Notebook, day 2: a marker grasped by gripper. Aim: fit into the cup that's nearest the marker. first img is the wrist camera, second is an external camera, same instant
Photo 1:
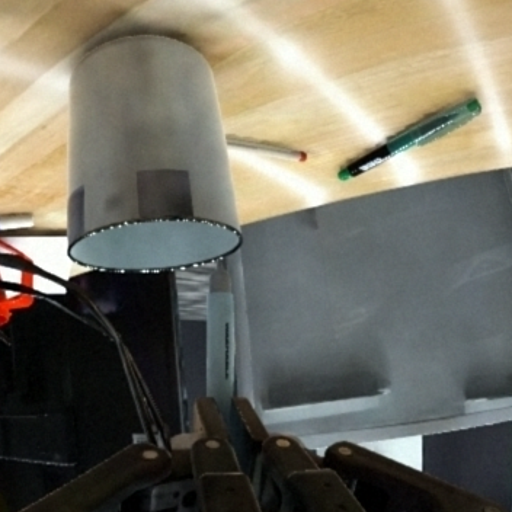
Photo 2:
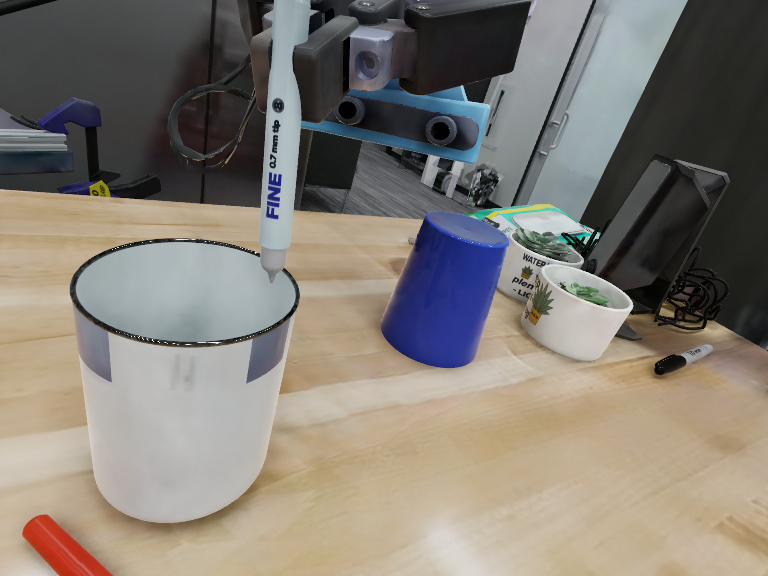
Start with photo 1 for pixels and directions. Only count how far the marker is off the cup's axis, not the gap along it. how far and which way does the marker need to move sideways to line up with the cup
26.1 mm left
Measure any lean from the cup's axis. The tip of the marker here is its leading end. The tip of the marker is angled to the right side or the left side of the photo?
It is angled to the right side.
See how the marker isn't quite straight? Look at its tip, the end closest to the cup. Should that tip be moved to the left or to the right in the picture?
Left
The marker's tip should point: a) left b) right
a
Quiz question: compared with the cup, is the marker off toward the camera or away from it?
Toward it
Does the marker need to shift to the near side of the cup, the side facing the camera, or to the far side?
far
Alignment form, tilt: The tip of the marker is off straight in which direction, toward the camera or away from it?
The tip is off straight by 3° away from the camera.
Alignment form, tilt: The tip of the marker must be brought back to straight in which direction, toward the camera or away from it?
The tip must be brought back 3° toward the camera.
